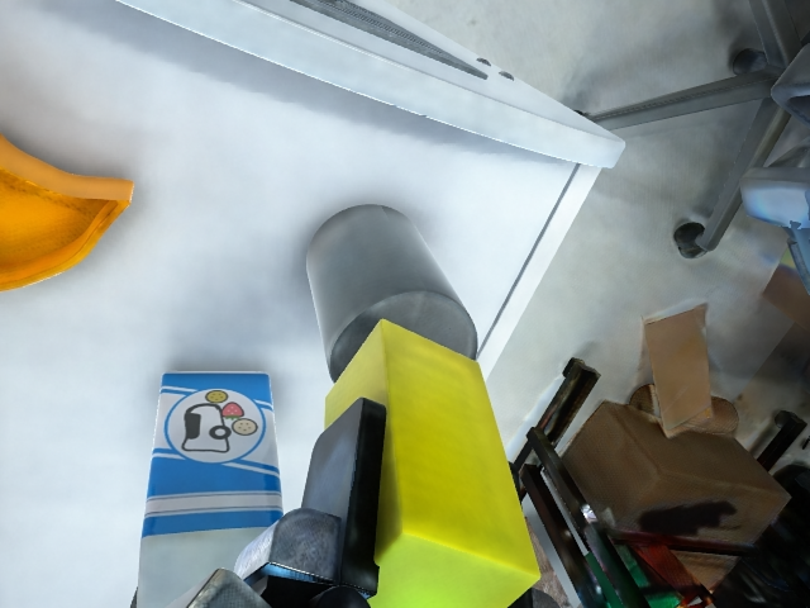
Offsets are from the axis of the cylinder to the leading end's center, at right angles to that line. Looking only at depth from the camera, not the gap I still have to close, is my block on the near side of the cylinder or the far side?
It's on the near side.
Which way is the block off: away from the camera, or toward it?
toward
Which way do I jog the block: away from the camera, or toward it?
away
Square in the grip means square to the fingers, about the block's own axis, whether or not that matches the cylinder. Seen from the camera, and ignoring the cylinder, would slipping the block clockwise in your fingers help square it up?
Yes
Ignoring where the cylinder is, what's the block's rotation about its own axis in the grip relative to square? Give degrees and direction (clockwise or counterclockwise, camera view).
2° counterclockwise
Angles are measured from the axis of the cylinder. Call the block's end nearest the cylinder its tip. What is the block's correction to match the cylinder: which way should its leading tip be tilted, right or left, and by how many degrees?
Left, 9 degrees
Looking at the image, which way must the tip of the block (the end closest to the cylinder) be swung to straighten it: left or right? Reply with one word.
left
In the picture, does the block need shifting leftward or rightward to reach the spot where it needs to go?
It needs shifting rightward.
